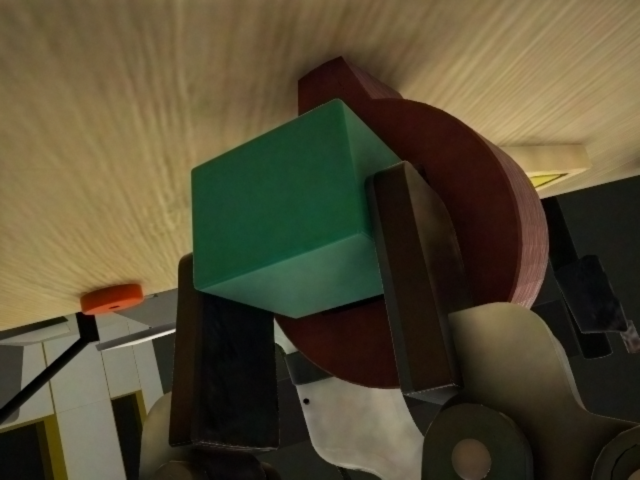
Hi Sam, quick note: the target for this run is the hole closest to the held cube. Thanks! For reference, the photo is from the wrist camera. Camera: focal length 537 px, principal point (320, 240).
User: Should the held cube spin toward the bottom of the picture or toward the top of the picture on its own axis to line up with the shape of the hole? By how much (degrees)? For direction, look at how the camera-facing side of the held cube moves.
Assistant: 0°
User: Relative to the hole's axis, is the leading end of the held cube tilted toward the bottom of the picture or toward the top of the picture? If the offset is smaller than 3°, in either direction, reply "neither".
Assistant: down
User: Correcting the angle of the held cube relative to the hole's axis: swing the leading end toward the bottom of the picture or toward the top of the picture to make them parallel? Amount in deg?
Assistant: up, 16°
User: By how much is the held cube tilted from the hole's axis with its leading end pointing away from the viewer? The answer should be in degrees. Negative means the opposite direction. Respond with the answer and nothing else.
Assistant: -2
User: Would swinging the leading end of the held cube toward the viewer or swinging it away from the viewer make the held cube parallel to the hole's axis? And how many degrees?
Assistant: away, 2°
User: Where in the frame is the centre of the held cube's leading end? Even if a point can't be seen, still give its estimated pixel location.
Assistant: (352, 246)
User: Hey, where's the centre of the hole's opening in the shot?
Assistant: (369, 243)
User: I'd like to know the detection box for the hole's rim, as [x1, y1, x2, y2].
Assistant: [294, 160, 459, 317]
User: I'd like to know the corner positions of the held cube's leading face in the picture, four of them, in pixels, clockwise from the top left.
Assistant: (284, 219), (413, 169), (437, 279), (294, 320)
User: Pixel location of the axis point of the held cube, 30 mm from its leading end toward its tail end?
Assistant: (269, 199)
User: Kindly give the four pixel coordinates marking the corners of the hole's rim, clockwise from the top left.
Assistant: (294, 214), (421, 160), (459, 276), (322, 317)
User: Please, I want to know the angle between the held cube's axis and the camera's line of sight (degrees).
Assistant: 33°
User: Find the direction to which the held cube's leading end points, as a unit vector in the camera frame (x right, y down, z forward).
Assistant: [0.52, 0.28, 0.80]
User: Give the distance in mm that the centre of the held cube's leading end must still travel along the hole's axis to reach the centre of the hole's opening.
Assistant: 8.6 mm
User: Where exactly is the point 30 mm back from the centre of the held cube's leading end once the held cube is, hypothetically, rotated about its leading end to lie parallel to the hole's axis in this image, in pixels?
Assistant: (271, 246)
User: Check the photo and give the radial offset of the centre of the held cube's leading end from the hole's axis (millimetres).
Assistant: 0.8 mm
